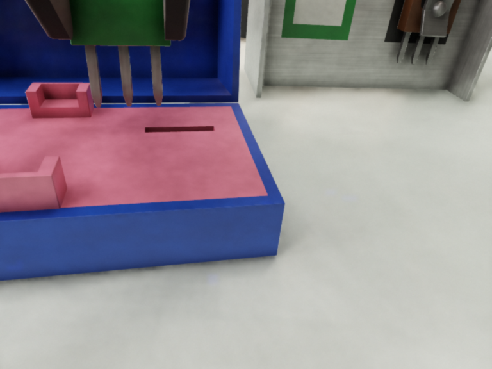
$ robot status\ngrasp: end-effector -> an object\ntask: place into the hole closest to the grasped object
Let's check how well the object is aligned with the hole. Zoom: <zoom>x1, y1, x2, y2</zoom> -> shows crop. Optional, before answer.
<zoom>10, 0, 270, 260</zoom>
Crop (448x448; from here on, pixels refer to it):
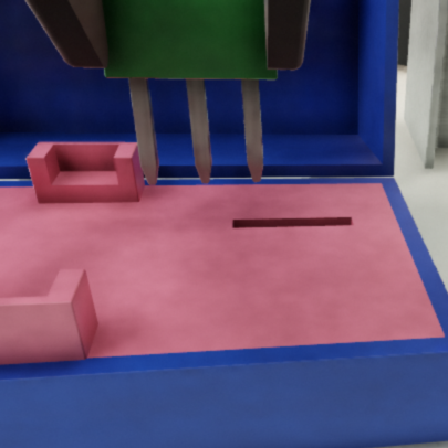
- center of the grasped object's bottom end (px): [205, 183]
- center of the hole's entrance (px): [293, 222]
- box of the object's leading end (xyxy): [147, 180, 261, 185]
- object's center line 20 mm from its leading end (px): [194, 77]
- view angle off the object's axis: 78°
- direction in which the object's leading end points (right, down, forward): [-0.02, 0.91, 0.40]
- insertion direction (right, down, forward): [-0.07, 0.83, 0.56]
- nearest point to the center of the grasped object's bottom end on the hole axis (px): [292, 186]
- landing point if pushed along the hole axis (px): [209, 219]
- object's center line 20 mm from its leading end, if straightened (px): [194, 80]
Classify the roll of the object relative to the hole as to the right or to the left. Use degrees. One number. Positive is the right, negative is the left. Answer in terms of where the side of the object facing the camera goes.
3
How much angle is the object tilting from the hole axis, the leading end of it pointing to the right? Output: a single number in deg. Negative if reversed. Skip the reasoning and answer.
0
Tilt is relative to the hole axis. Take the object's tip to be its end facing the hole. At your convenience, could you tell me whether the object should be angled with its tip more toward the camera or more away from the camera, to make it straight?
Away
